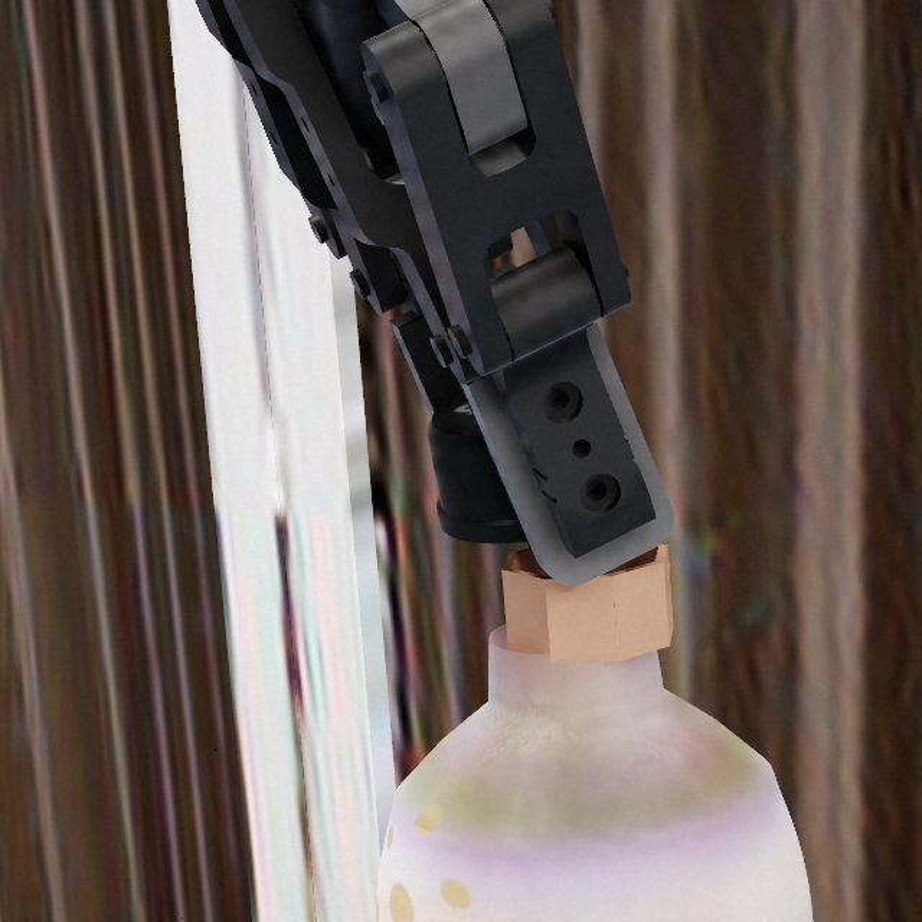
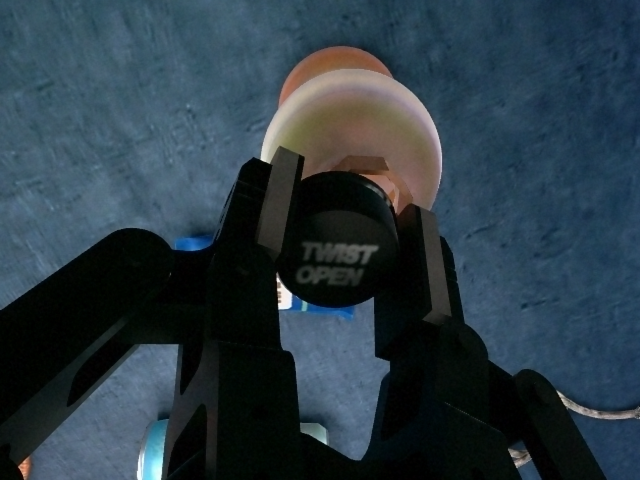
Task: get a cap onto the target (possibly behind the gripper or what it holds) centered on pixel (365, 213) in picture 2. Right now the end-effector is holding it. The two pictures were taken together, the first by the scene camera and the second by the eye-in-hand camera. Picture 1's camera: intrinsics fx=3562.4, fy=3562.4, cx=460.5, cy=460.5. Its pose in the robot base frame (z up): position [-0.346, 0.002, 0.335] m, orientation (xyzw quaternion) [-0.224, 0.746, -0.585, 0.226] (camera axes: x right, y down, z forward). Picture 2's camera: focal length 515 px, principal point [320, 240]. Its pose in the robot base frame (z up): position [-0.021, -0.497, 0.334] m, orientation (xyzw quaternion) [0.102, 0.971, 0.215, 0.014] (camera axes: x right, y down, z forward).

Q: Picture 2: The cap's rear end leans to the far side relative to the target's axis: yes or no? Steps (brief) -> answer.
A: Leading end at [335, 225]
10 mm back along its center line: [336, 246]
If it were straight, that would be at [336, 241]
The difference has a component of 5.3 px to the far side
At about 3.58 px/mm, that's 5.3 / 3.58 = 1.5 mm
Its rear end leans asin(1.5 / 10) = 9° that way, so its leading end points to the near side
Final answer: yes
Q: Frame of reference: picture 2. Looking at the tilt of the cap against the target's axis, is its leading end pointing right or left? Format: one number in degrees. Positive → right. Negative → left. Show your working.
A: Leading end at [335, 225]
10 mm back along its center line: [336, 246]
If it were straight, that would be at [336, 241]
The difference has a component of 1.1 px left
At about 3.96 px/mm, that's 1.1 / 3.96 = 0.3 mm
Its rear end leans asin(0.3 / 10) = 2° that way, so its leading end points right
Final answer: 2
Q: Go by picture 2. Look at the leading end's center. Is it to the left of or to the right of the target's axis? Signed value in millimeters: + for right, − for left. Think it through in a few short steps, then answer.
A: Leading end at [335, 225], target at [365, 213]
Gap along the axis ≈ 7.5 mm
Pushed straight on, it lands at [334, 215]
Its miss has a component of 31.8 px left
Scale that way ≈ 3.55 px/mm
Offset = 31.8 / 3.55 = 9.0 mm
Final answer: -9.0
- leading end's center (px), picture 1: [540, 505]
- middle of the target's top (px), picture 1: [585, 557]
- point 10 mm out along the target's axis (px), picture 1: [581, 495]
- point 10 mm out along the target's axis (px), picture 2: [369, 227]
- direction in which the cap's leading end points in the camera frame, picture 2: [-0.02, -0.55, 0.83]
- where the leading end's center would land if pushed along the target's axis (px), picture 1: [544, 550]
